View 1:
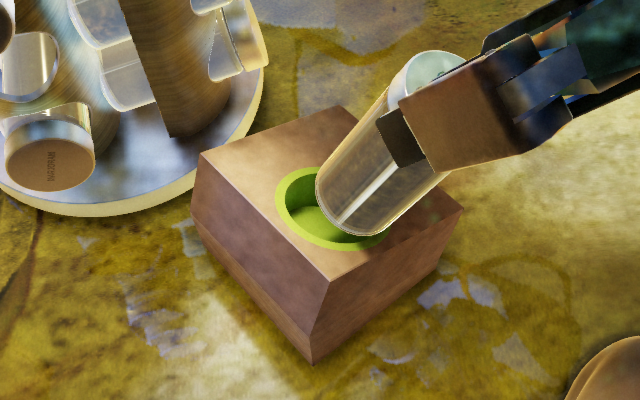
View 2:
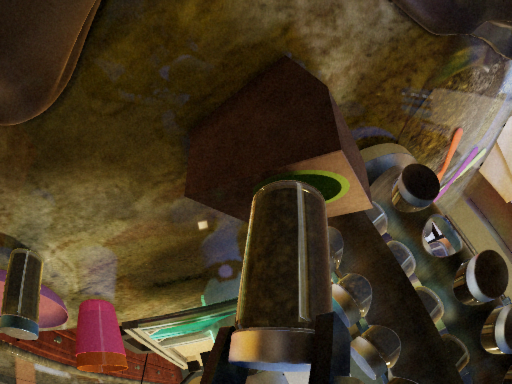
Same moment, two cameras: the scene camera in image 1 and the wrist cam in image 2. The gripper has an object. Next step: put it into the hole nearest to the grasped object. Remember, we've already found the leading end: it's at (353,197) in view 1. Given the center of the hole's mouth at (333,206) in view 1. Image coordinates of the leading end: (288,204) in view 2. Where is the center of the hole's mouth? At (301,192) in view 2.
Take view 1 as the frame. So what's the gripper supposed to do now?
Tilt the object's rear end 14° to the left and 16° away from the viewer, pivoting on its leading end. Move the object 7.6 mm to the left and 3.2 mm toward the viewer. Then slide it straight in.
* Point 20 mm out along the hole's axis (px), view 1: (344,176)
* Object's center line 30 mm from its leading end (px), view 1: (381,168)
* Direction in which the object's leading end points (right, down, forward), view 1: [-0.39, 0.43, 0.82]
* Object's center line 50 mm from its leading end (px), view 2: (286,282)
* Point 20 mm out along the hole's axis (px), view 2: (303,224)
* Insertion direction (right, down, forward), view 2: [-0.01, -0.92, 0.39]
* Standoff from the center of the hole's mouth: 7.4 mm
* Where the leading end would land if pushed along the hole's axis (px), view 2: (288,192)
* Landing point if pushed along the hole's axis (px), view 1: (349,207)

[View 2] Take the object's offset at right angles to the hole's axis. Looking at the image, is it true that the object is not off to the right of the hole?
Yes
